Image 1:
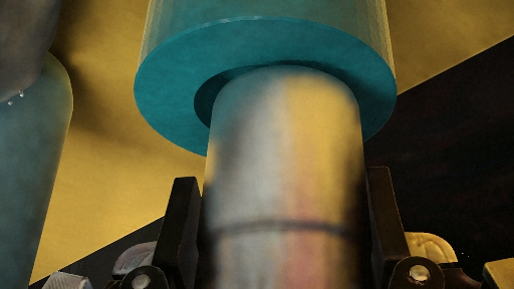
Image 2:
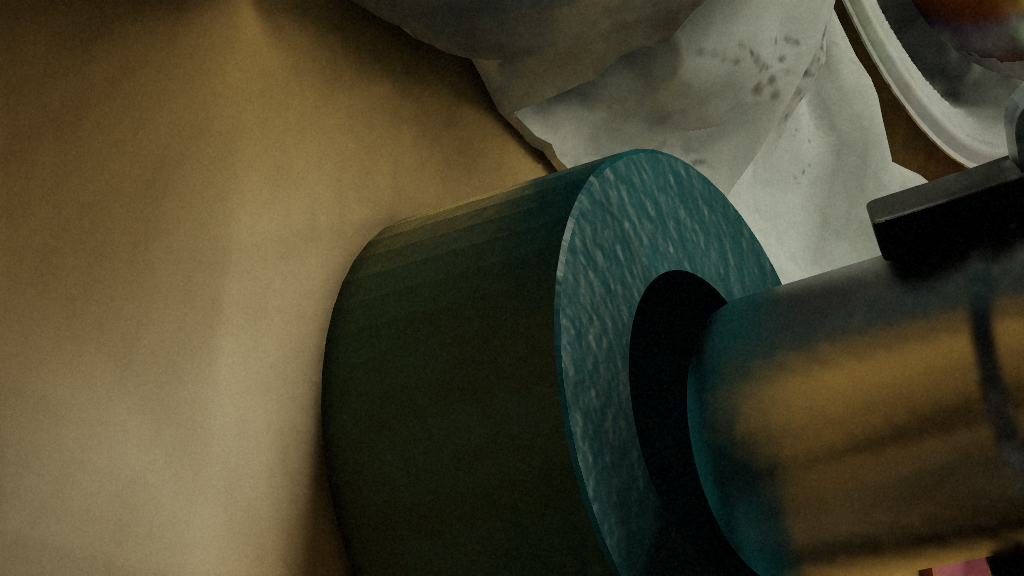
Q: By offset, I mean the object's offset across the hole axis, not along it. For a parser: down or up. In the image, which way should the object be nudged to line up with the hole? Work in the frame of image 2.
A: up
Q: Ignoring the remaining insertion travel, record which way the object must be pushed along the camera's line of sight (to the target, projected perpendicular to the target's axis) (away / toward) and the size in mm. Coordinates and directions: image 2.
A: Toward, 8 mm
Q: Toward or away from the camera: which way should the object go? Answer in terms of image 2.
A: Toward the camera
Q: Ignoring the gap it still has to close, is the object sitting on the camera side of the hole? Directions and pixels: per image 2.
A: No
